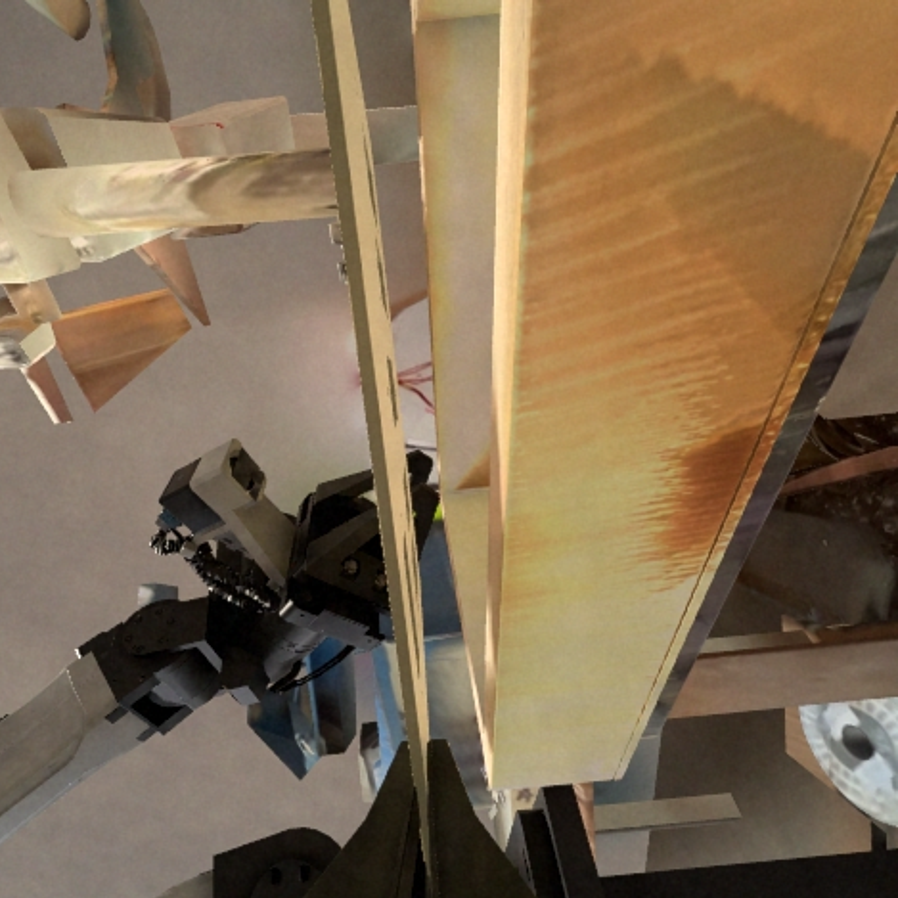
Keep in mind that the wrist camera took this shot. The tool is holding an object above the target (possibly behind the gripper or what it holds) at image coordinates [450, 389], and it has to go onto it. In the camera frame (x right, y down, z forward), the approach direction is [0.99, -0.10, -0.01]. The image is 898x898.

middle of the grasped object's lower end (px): (393, 395)
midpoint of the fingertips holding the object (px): (426, 759)
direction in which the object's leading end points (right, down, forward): [0.99, -0.11, -0.03]
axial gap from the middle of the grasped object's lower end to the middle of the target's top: 17.8 mm
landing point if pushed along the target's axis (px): (447, 389)
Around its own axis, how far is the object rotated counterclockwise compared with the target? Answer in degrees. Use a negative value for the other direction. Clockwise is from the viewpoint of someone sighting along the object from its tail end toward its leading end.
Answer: 22.8
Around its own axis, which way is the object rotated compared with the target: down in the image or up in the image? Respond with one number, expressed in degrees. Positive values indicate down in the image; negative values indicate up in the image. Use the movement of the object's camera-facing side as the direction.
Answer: -22.8
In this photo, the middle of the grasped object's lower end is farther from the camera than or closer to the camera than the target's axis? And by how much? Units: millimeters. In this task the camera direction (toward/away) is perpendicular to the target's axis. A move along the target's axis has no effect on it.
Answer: Unclear from this view: somewhere between 3.0 mm farther and 28.0 mm farther. A closer look or another angle would help.
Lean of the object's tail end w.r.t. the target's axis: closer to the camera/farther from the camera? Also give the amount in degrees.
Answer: 0.9° farther
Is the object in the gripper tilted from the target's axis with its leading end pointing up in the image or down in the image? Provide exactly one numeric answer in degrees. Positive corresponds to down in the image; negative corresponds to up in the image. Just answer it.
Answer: -0.6
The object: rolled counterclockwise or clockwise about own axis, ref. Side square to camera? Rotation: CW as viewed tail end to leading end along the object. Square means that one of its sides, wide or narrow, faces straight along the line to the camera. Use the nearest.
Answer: clockwise
